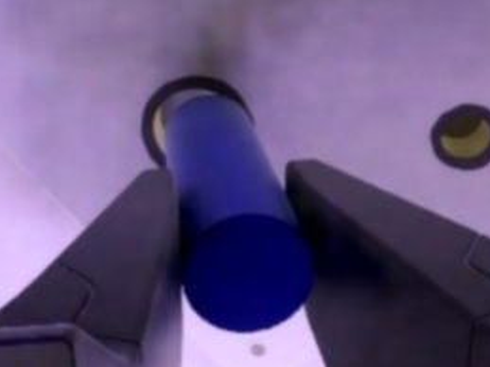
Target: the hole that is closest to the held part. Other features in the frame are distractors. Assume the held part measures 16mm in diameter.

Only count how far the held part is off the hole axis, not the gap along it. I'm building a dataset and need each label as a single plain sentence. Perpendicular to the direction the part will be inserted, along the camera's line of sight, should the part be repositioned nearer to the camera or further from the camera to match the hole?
It should be repositioned further from the camera.
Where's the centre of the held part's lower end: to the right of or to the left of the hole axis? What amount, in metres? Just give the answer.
0.0024 m right
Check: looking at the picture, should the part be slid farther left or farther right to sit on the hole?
Farther left
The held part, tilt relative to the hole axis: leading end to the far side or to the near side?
far side
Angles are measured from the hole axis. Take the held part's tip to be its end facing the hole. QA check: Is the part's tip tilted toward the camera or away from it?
The tip is tilted 7° away from the camera.
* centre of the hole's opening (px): (196, 131)
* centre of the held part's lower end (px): (208, 136)
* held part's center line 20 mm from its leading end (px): (221, 180)
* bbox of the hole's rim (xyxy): [152, 89, 241, 171]
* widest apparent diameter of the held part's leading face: 90 px
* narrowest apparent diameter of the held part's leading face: 84 px
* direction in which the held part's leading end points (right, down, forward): [-0.05, -0.31, 0.95]
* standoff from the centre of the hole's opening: 0.0099 m
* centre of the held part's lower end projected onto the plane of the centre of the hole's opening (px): (214, 116)
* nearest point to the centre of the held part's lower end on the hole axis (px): (189, 152)
